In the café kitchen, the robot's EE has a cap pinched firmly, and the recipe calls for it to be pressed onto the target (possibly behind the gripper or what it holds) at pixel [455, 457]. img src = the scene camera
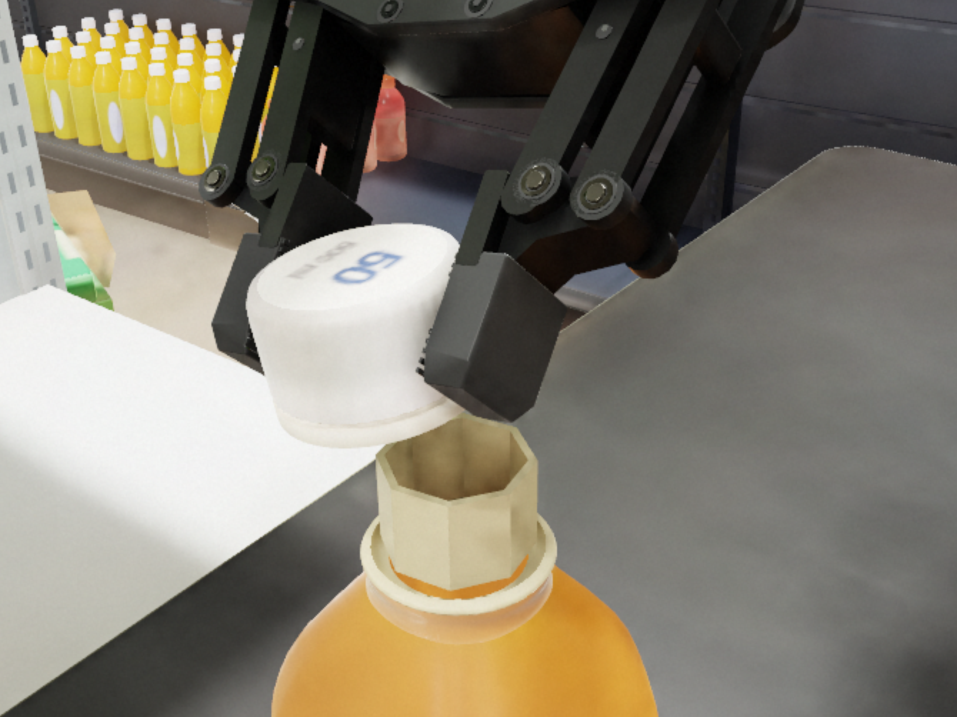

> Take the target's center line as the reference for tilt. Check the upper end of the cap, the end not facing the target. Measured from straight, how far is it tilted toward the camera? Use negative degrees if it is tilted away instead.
-3°
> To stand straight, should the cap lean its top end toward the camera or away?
toward
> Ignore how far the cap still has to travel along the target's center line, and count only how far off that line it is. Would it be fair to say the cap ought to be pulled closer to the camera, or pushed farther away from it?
pushed
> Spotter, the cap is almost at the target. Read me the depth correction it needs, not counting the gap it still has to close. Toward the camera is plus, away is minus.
-10.9 mm
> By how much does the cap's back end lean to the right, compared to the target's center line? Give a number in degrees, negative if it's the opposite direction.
-10
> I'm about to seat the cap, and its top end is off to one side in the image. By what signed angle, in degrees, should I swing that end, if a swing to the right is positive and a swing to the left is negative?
10°
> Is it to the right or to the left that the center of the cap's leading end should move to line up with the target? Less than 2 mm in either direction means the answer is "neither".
Right
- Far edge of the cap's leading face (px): (384, 340)
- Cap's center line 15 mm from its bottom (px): (360, 300)
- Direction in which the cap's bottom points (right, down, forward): [0.21, 0.87, 0.45]
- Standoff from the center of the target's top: 20.4 mm
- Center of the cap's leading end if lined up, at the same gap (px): (452, 349)
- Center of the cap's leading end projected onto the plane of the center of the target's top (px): (389, 500)
